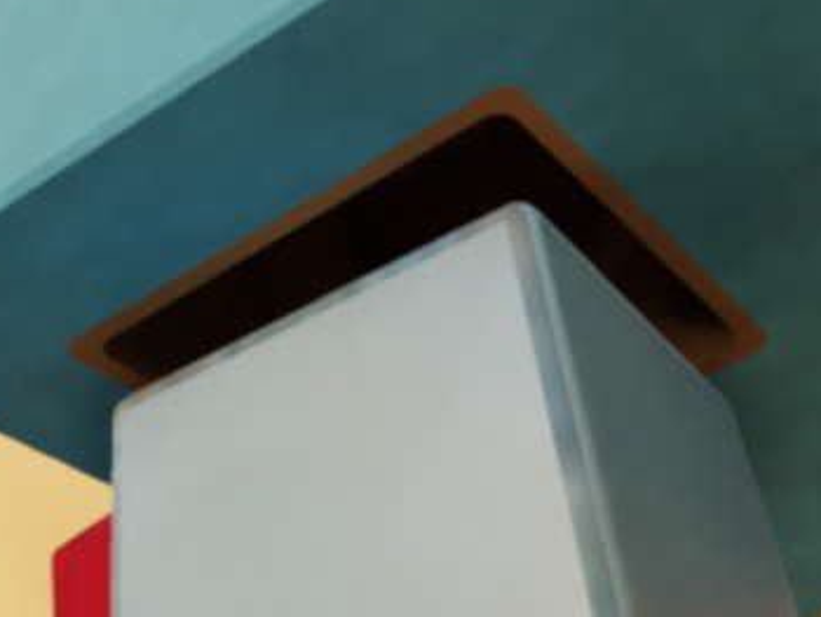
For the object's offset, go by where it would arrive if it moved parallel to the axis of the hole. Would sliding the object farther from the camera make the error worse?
Yes

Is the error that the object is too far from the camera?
Yes

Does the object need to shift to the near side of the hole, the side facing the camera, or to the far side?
near

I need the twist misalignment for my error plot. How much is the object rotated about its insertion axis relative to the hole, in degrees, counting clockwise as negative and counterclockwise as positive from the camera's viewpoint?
-2.8°
